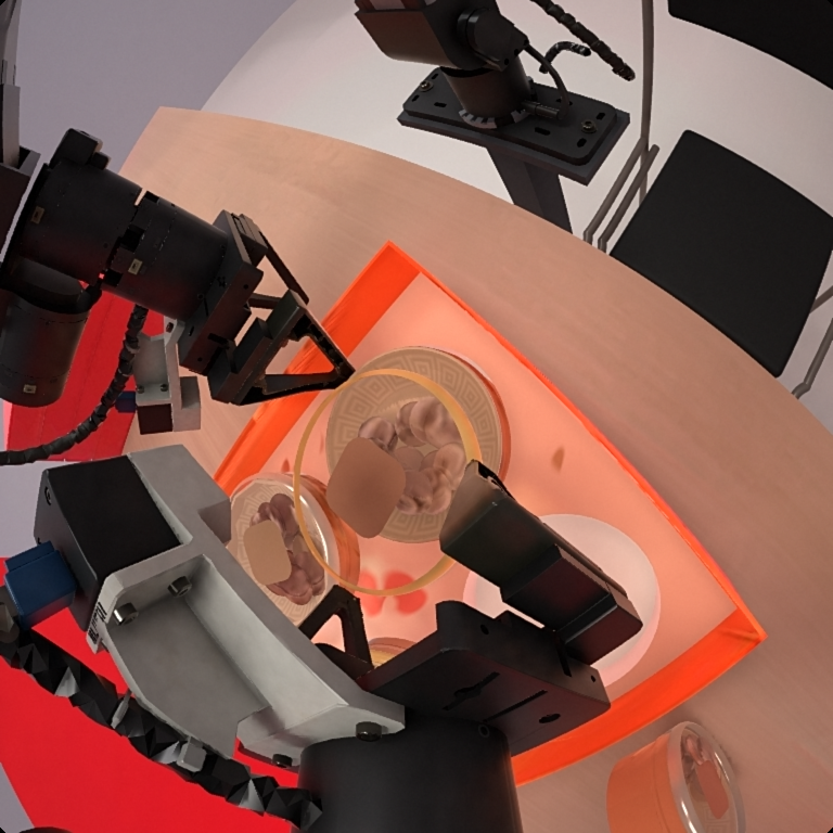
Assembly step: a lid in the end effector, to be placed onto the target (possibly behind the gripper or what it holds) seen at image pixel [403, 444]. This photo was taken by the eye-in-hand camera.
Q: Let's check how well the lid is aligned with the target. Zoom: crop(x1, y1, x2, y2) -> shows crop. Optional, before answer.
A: crop(240, 240, 750, 750)
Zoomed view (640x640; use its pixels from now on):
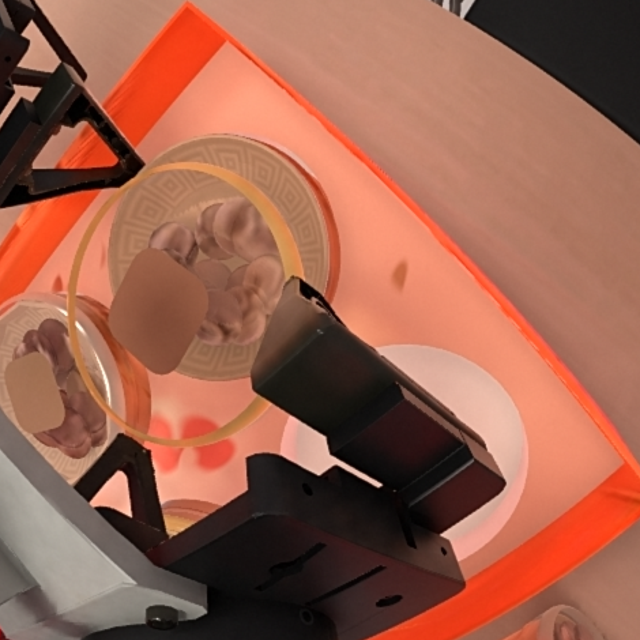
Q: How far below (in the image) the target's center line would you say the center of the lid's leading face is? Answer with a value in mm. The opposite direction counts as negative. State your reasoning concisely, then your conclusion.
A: Leading end at [181, 304], target at [205, 257]
Gap along the axis ≈ 15.6 mm
Pushed straight on, it lands at [200, 302]
Its miss has a component of 44.9 px toward the bottom of the picture
Scale that way ≈ 2.31 px/mm
Offset = 44.9 / 2.31 = 19.4 mm
Answer: 19.4
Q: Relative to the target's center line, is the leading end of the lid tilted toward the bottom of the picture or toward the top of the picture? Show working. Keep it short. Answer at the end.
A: Leading end at [181, 304]
10 mm back along its center line: [166, 303]
If it were straight, that would be at [168, 306]
The difference has a component of 2.8 px toward the top of the picture
At about 2.55 px/mm, that's 2.8 / 2.55 = 1.1 mm
Its back end leans asin(1.1 / 10) = 6° that way, so its leading end points toward the bottom of the picture
Answer: down
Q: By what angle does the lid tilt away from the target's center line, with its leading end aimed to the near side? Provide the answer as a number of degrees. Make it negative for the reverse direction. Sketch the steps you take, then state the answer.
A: If it were straight, the lid would be seen about 31° from end-on
It's seen about 36° from end-on
Its back end leans 36 - 31 = 5° to the far side, so its leading end points to the near side
Answer: 5
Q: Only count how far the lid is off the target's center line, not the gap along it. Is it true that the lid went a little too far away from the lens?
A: Yes
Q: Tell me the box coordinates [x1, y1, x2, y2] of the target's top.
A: [108, 134, 328, 380]
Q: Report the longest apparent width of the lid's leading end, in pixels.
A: 273 px
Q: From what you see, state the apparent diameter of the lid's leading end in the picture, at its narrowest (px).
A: 226 px
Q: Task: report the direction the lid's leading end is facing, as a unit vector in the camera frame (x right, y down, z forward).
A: [0.52, 0.18, 0.84]
